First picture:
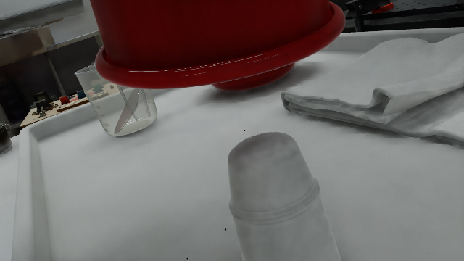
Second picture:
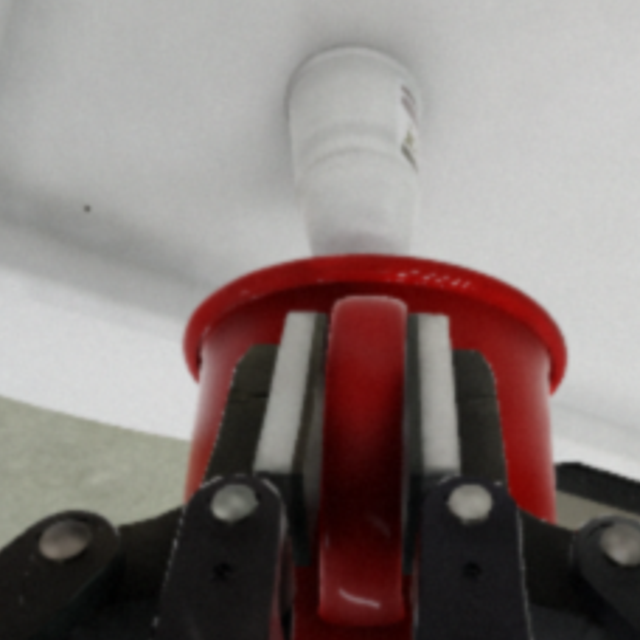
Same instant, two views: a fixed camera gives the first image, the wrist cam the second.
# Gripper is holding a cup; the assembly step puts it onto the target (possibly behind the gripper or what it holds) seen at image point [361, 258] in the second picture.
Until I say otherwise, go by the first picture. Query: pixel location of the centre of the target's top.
(258, 142)

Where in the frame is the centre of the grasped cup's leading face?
(219, 41)

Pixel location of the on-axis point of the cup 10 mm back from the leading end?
(214, 15)

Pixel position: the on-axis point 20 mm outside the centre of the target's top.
(245, 94)

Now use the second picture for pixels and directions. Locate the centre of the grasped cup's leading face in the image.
(377, 356)

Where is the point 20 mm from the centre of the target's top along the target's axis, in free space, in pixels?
(362, 312)

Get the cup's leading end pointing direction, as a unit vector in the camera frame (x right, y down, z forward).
[0.00, -0.87, 0.49]

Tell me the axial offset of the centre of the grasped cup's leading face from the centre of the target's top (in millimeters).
40.5 mm

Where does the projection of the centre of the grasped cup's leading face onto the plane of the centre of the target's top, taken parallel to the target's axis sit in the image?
(372, 240)

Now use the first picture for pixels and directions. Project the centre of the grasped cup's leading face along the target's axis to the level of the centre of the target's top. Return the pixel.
(248, 138)

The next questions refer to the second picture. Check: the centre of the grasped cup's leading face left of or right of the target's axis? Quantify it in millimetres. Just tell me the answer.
Right, 3.3 mm

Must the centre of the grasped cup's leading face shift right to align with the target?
No

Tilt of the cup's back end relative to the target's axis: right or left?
Left

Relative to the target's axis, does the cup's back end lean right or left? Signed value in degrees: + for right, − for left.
-4

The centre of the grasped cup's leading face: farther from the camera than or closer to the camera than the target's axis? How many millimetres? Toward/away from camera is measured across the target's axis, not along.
Closer, 7.1 mm

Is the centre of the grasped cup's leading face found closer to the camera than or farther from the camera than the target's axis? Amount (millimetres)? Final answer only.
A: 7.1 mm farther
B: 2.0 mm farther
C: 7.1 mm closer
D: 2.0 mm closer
C

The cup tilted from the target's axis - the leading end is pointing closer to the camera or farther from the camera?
Closer

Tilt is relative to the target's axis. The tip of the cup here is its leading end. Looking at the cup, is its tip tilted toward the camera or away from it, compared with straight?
toward

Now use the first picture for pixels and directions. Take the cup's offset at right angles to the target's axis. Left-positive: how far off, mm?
3.9 mm

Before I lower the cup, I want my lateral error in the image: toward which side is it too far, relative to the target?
The left.
